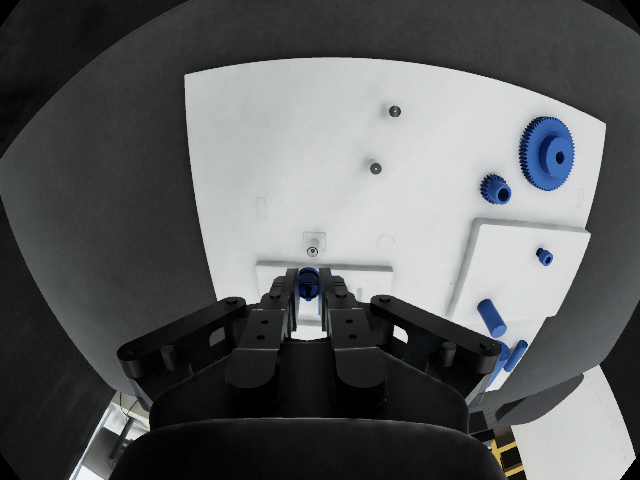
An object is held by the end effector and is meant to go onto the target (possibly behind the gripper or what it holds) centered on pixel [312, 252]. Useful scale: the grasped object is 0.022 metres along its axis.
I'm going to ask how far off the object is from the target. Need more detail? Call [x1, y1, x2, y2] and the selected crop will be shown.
[260, 220, 360, 320]
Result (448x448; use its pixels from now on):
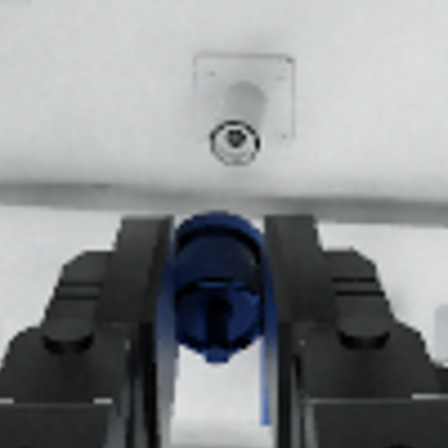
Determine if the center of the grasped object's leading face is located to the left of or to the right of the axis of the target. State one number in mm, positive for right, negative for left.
+1
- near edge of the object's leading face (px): (226, 210)
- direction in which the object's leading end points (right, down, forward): [-0.03, -0.47, 0.88]
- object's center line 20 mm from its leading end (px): (215, 345)
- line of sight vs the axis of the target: 30 degrees
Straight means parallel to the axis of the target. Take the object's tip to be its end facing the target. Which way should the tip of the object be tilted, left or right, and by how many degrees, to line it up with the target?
Right, 7 degrees
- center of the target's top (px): (234, 144)
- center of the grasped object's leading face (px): (216, 252)
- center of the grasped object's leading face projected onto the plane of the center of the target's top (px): (243, 130)
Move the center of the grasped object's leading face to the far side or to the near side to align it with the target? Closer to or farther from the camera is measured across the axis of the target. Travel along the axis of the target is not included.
far side
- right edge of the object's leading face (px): (266, 259)
